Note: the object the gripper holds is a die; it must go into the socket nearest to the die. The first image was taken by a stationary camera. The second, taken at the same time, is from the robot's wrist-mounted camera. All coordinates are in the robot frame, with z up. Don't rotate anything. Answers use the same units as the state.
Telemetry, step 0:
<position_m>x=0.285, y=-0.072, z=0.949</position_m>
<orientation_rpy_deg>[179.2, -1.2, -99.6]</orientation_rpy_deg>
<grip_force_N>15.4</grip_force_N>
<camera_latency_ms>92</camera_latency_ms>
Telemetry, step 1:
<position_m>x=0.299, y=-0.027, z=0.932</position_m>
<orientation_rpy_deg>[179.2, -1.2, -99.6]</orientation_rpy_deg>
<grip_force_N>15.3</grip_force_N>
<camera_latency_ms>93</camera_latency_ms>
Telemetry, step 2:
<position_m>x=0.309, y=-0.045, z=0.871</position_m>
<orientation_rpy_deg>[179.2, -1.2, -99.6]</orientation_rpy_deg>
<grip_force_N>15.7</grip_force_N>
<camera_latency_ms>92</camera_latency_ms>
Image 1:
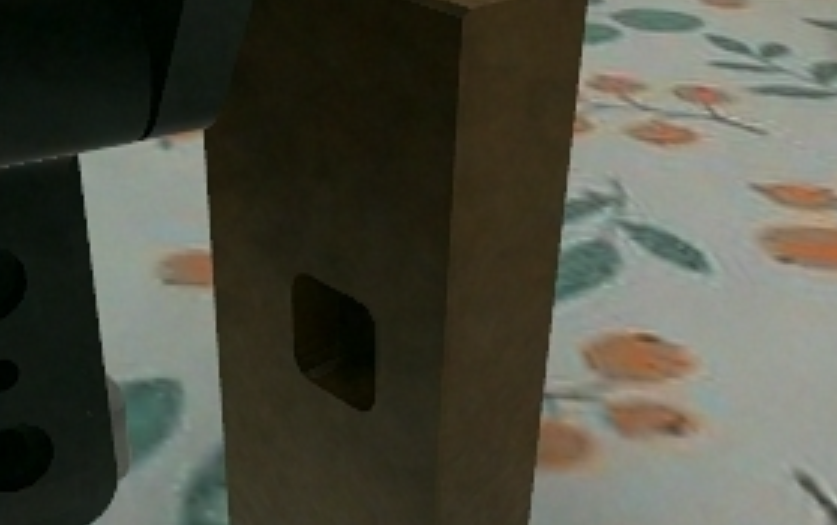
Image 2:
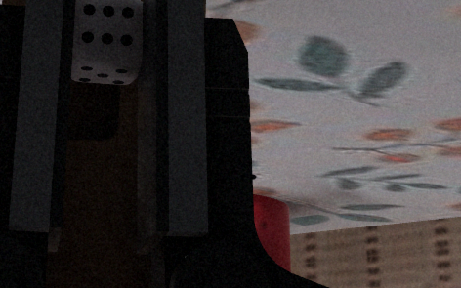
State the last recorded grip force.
15.7 N

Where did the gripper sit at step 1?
x=0.299, y=-0.027, z=0.932

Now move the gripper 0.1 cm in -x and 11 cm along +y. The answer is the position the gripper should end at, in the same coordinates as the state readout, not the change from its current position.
x=0.308, y=0.065, z=0.871
